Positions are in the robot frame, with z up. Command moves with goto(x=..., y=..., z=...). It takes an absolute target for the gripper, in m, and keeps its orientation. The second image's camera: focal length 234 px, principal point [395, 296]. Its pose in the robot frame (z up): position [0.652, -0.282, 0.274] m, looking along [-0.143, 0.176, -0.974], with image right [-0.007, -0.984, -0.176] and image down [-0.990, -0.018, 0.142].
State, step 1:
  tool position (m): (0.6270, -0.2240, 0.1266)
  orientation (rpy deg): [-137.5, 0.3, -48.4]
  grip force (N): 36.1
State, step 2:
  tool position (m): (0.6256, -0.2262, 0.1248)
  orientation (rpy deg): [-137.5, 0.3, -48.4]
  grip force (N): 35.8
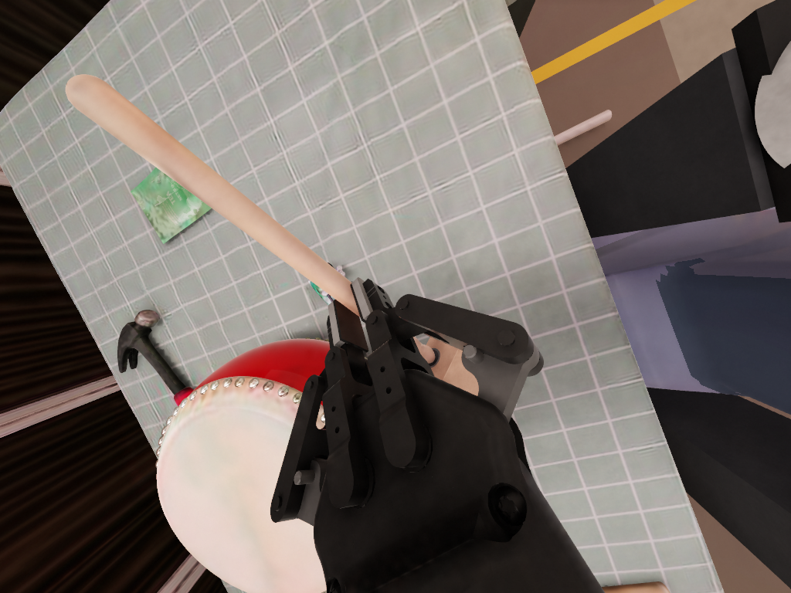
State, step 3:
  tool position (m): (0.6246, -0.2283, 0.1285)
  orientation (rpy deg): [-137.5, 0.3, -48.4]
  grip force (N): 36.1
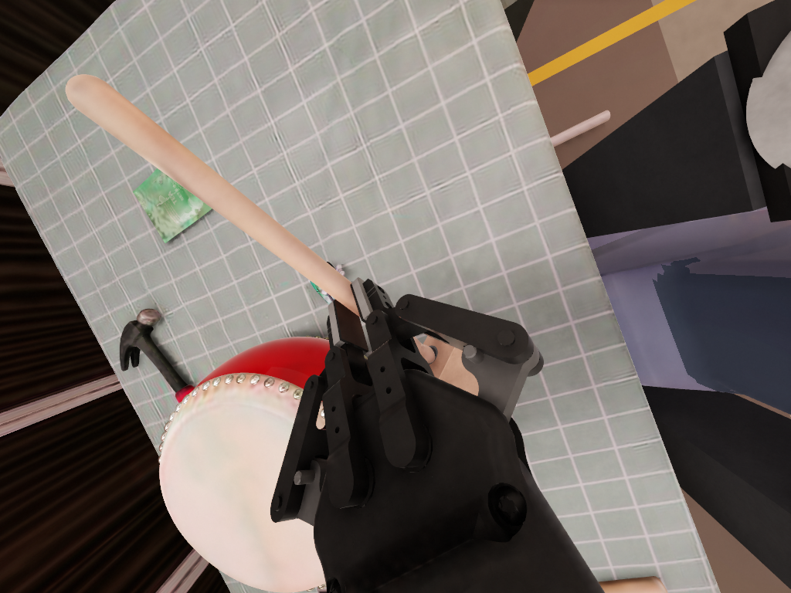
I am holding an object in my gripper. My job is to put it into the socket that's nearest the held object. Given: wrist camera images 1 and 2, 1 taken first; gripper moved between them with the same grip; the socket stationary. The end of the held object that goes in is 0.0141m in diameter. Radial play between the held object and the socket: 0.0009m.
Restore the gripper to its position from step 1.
goto(x=0.6270, y=-0.2240, z=0.1266)
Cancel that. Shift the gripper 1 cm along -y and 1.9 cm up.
goto(x=0.6246, y=-0.2383, z=0.1475)
